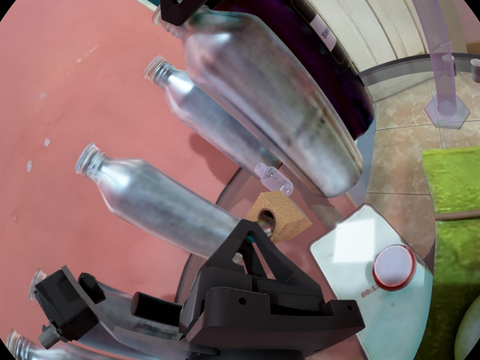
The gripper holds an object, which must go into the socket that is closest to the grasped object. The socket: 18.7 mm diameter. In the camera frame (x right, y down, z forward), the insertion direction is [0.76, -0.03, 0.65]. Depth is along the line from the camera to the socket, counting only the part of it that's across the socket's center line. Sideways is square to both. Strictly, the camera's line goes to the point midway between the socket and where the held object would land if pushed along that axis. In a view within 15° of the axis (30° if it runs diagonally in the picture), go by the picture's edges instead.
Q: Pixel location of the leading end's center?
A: (265, 228)

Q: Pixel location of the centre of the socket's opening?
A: (266, 220)

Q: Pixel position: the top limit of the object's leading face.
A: (262, 219)

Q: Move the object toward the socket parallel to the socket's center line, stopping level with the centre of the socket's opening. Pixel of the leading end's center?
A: (267, 227)

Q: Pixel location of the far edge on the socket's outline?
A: (259, 222)

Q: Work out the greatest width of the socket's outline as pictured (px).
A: 21 px

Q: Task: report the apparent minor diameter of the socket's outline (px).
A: 15 px

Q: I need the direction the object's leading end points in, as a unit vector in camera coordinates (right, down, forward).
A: [0.67, -0.02, 0.74]

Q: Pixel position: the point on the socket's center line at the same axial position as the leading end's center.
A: (264, 220)

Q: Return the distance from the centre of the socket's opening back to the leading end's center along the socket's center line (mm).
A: 3 mm

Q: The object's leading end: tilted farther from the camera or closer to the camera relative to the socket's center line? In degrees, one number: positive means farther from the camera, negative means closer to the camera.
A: +8

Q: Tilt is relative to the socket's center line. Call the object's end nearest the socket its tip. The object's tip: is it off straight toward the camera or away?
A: Away, by 8°.

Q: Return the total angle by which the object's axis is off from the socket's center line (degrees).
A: 8°
